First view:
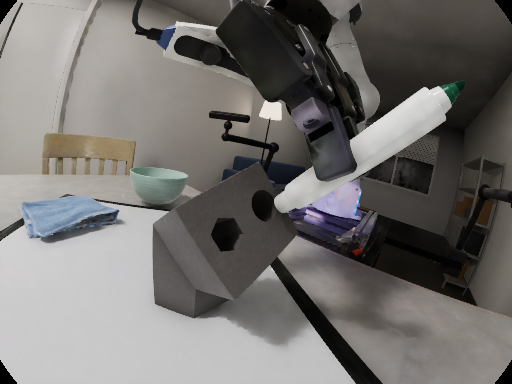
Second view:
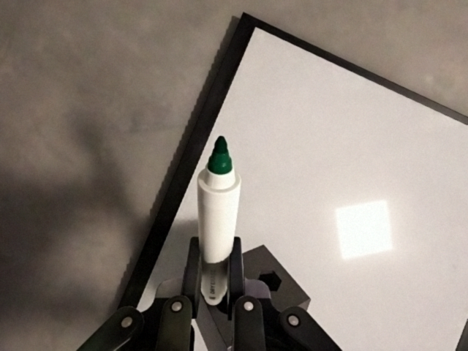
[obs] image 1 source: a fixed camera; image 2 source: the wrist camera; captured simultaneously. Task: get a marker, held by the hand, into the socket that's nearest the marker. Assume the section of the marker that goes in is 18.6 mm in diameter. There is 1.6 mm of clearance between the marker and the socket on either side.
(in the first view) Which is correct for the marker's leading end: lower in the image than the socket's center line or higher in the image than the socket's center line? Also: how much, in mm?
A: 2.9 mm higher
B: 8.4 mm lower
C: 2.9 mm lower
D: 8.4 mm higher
C
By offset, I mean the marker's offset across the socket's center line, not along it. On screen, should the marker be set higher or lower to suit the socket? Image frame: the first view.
higher
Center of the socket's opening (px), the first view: [264, 205]
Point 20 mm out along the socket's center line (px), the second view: [231, 282]
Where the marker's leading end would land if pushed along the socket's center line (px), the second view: [213, 299]
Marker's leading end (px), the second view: [213, 296]
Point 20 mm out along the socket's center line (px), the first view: [286, 198]
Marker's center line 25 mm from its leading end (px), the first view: [306, 188]
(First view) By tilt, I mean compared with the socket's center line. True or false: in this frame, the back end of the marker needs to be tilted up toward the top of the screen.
False
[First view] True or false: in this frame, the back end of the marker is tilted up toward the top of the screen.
True
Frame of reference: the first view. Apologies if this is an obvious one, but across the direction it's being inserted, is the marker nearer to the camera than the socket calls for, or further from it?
further
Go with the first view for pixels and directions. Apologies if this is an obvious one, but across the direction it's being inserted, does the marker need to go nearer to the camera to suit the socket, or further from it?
nearer
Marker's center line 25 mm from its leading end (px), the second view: [214, 279]
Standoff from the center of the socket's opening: 3.7 mm
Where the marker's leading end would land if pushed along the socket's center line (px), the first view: [277, 205]
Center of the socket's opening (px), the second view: [229, 299]
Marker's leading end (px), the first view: [280, 204]
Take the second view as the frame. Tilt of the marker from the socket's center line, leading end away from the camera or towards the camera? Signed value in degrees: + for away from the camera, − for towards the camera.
10
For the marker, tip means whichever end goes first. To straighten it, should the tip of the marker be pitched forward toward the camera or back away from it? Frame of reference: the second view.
The tip should be pitched forward toward the camera.
